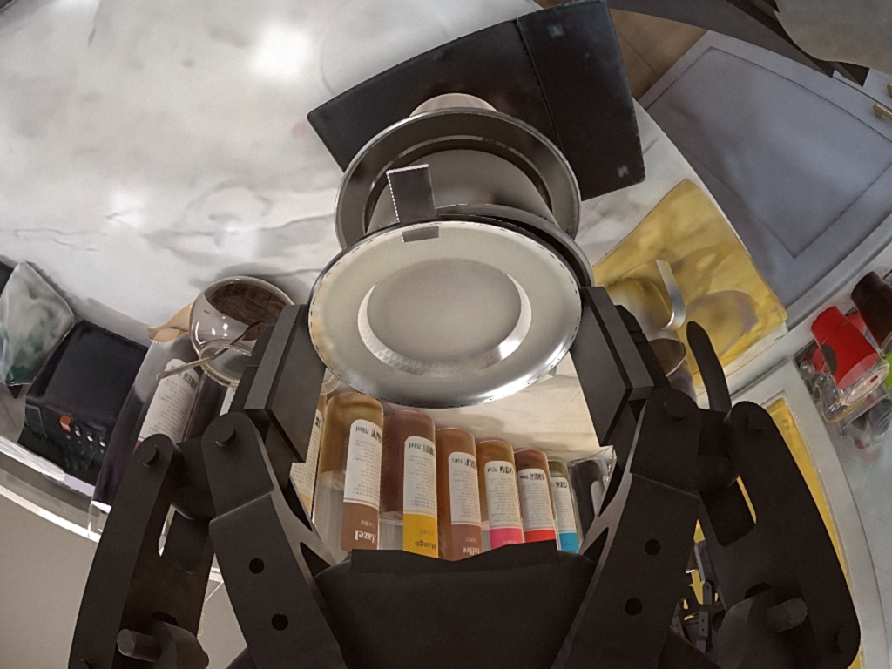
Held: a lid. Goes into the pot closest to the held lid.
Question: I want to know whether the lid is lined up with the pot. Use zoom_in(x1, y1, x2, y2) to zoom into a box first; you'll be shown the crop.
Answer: zoom_in(220, 0, 770, 550)
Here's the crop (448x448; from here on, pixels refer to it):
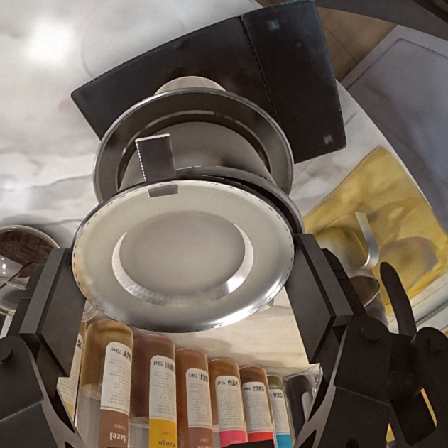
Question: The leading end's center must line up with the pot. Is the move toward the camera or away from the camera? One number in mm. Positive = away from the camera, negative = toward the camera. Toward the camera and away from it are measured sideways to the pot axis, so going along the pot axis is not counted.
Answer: 5.9
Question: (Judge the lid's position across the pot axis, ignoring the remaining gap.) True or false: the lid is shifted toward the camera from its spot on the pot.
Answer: True
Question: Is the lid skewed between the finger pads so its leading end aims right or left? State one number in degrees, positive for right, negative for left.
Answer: 0
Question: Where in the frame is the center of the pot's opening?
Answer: x=203, y=262
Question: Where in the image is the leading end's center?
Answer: x=182, y=253
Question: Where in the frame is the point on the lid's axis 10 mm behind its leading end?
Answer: x=183, y=276
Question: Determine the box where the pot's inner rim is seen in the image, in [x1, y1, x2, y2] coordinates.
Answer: [104, 176, 299, 316]
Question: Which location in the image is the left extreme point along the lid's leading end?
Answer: x=118, y=259
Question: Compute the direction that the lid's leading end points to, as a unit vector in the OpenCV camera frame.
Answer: [-0.04, -0.76, 0.65]
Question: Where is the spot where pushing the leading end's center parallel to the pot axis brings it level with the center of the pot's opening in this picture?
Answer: x=182, y=251
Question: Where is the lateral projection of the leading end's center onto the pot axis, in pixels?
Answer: x=203, y=264
